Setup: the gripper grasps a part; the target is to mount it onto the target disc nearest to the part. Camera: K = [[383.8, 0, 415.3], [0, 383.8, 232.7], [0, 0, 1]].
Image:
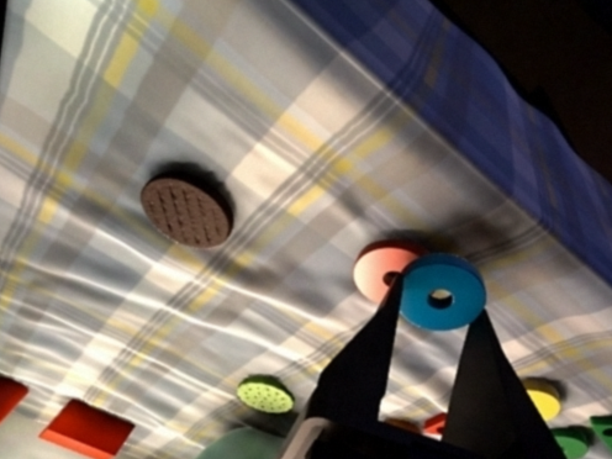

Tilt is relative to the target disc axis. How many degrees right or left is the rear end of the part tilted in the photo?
2° right.
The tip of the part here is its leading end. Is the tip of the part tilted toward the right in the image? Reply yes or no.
no
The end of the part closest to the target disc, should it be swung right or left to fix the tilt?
It should be swung right.
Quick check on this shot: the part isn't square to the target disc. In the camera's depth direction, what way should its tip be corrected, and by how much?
Toward the camera, 5°
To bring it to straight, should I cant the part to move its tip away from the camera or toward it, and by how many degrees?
Tip toward the camera, 5°
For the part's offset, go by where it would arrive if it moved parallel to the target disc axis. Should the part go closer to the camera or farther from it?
Farther
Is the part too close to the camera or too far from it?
Too close
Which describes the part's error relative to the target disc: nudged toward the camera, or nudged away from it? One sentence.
It's nudged toward the camera.
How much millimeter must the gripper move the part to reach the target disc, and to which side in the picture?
23.8 mm to the left
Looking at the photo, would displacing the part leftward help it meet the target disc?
Yes
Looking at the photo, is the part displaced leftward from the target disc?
No
